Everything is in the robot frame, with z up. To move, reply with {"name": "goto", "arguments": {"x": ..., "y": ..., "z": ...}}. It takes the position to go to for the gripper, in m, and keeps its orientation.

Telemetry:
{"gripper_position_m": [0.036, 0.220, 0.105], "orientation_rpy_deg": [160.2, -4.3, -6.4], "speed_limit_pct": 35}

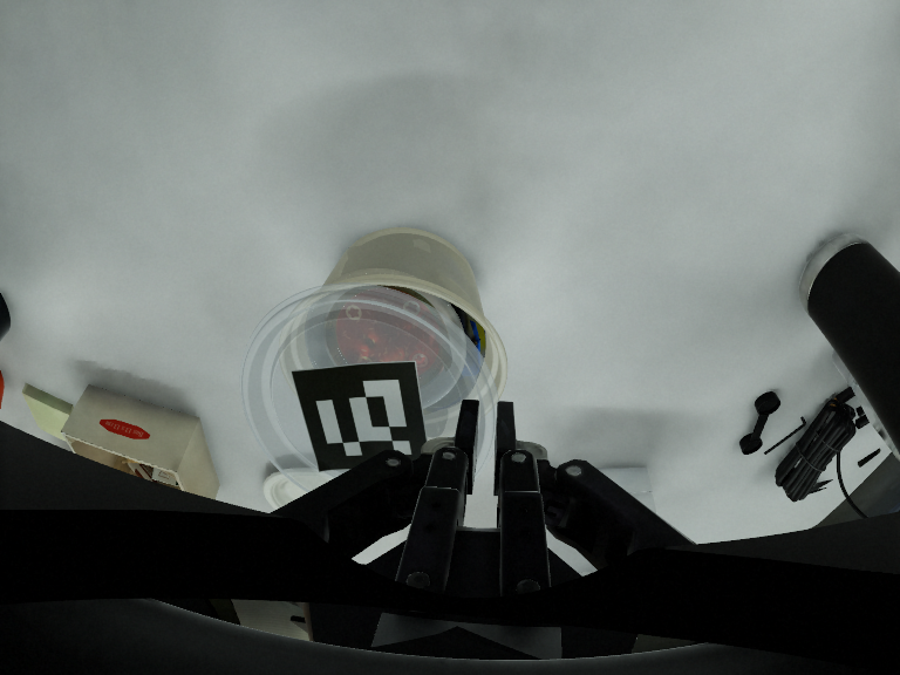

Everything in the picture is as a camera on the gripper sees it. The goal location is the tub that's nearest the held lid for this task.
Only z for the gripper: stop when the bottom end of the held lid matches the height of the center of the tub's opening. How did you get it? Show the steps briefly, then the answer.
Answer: Now at [0.036, 0.220, 0.105]
Move by [0.000, 0.000, -0.024]
x: 0.036 + 0.000 = 0.036
y: 0.220 + 0.000 = 0.220
z: 0.105 - 0.024 = 0.081
=> {"name": "goto", "arguments": {"x": 0.036, "y": 0.220, "z": 0.081}}
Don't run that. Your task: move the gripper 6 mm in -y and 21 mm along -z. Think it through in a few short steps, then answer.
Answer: Now at [0.036, 0.220, 0.105]
Move by [0.000, -0.006, -0.021]
x: 0.036 + 0.000 = 0.036
y: 0.220 - 0.006 = 0.214
z: 0.105 - 0.021 = 0.084
=> {"name": "goto", "arguments": {"x": 0.036, "y": 0.214, "z": 0.084}}
